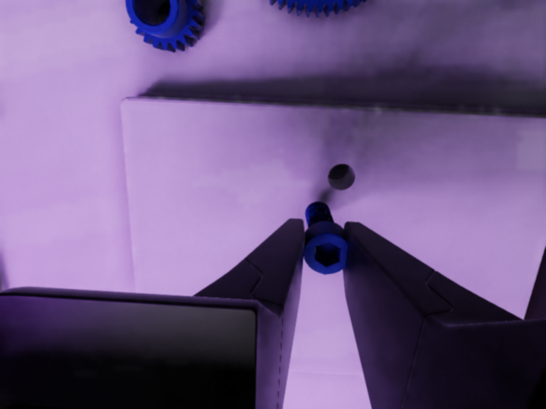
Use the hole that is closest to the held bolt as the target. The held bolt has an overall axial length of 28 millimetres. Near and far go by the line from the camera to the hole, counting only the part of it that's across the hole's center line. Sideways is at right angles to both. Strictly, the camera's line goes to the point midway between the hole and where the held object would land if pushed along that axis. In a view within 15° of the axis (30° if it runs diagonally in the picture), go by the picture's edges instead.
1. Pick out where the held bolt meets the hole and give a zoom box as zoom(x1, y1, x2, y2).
zoom(240, 130, 390, 280)
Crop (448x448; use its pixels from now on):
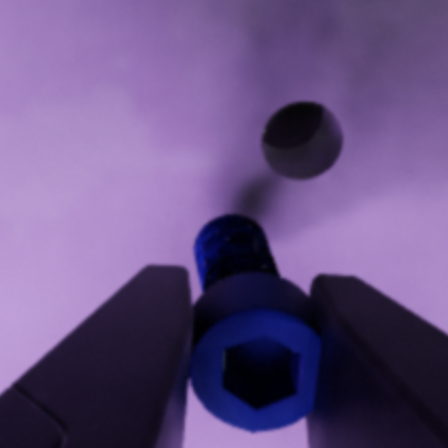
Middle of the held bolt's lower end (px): [230, 246]
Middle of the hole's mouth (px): [302, 141]
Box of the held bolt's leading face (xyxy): [193, 211, 267, 279]
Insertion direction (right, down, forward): [0.03, -0.31, 0.95]
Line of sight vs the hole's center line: 16°
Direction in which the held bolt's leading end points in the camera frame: [0.06, -0.38, 0.92]
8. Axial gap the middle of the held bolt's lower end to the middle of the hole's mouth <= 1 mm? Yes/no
No
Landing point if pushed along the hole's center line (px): [227, 231]
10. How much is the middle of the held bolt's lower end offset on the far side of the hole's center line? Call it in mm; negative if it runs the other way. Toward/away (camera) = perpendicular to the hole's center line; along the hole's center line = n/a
6.9
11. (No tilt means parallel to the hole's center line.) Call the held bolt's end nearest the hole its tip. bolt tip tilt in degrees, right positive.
3
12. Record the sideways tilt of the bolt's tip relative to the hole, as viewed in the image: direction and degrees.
Right, 3°
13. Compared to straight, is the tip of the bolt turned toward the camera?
Yes
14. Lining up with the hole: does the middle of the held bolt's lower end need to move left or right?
Right
